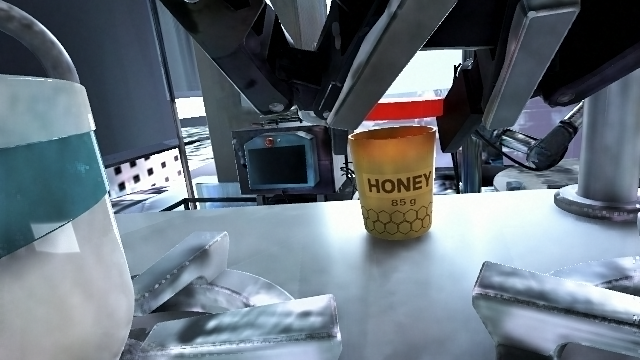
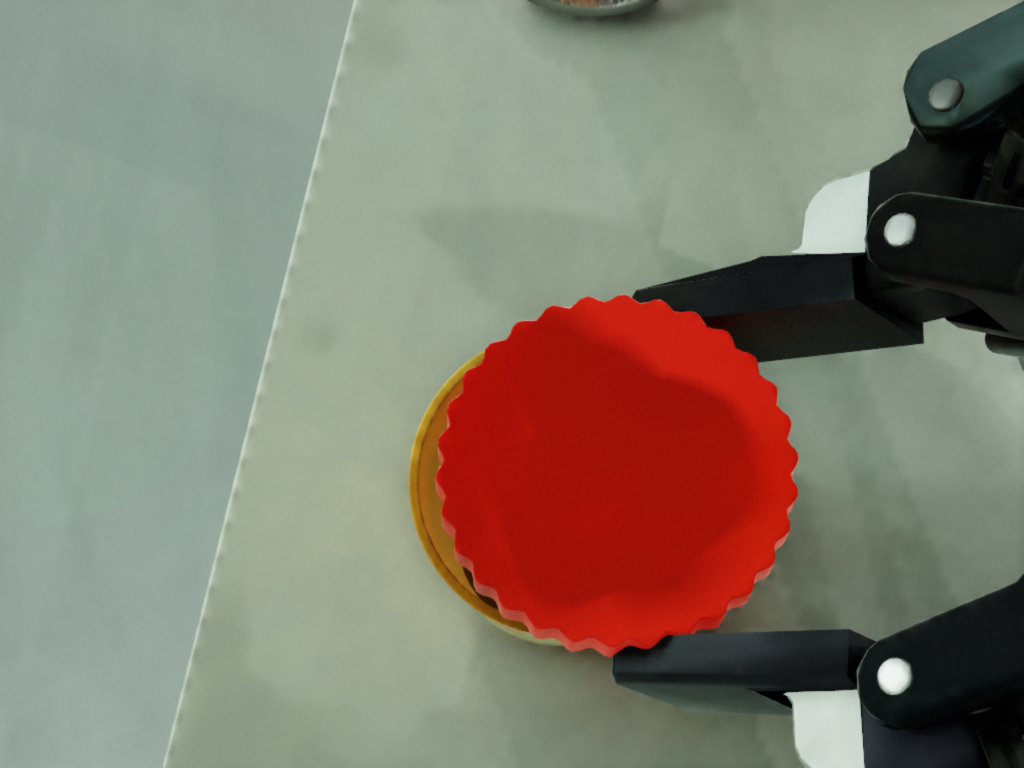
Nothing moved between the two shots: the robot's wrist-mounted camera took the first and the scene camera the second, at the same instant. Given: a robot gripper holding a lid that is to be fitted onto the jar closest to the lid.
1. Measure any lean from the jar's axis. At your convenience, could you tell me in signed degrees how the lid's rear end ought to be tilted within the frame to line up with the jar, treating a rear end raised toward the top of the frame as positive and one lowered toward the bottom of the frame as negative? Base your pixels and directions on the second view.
-3°
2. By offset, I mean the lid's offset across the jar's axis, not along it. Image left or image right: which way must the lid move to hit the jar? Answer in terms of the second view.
Image left
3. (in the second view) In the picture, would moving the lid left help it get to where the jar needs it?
Yes
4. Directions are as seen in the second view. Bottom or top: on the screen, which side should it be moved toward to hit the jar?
top
